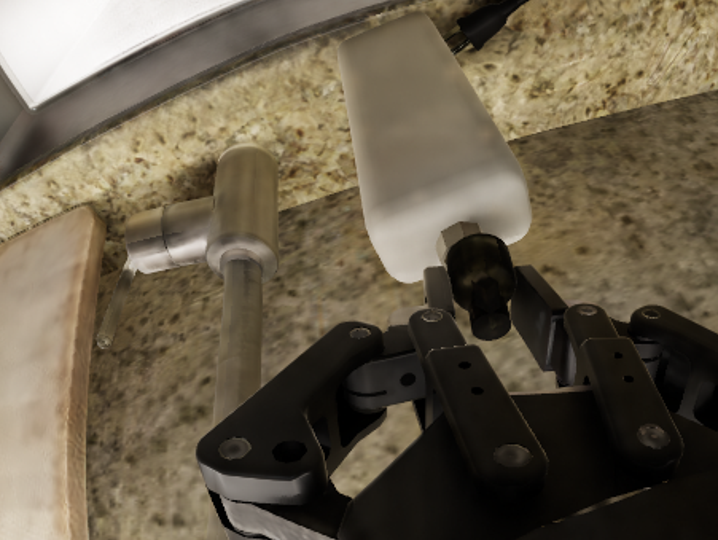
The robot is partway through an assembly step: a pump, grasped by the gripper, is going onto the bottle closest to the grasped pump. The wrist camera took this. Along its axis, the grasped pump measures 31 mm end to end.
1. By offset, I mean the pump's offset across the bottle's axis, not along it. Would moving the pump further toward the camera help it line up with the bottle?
No
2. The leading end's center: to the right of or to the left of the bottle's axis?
Right
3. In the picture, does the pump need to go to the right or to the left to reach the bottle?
It needs to go to the left.
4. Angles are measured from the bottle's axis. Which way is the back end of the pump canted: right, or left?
It's canted left.
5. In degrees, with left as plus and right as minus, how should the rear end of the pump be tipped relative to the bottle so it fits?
-6°
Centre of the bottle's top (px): (465,256)
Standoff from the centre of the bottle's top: 6.2 mm
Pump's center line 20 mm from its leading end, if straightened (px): (493,303)
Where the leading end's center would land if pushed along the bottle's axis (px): (473,246)
